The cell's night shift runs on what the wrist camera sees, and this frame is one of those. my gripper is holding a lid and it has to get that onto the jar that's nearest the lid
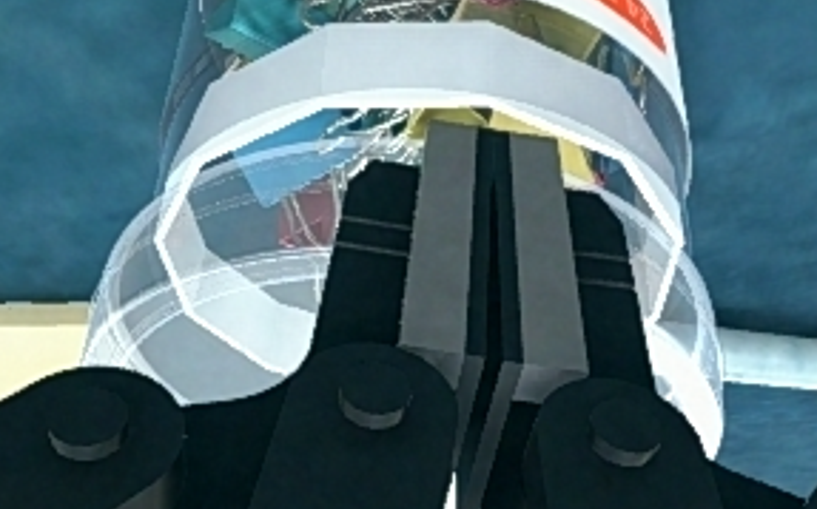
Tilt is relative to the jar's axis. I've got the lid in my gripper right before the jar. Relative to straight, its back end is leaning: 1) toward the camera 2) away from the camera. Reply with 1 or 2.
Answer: 1
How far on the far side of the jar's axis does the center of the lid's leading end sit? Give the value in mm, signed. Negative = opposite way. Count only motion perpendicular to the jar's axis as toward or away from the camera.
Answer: -1
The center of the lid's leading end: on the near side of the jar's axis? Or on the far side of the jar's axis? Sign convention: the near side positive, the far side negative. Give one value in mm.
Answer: 1
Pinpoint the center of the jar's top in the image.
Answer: [415, 280]
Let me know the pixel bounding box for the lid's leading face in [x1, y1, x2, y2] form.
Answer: [105, 135, 712, 475]
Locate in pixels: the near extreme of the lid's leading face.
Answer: [411, 133]
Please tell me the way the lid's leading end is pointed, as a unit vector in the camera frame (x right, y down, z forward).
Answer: [0.08, -0.83, 0.56]
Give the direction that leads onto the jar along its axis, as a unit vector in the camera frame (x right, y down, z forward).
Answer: [0.05, -0.85, 0.53]
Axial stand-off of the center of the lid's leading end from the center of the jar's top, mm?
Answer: 14 mm
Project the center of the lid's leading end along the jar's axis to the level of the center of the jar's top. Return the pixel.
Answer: [406, 277]
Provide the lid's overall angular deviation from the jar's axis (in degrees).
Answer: 3
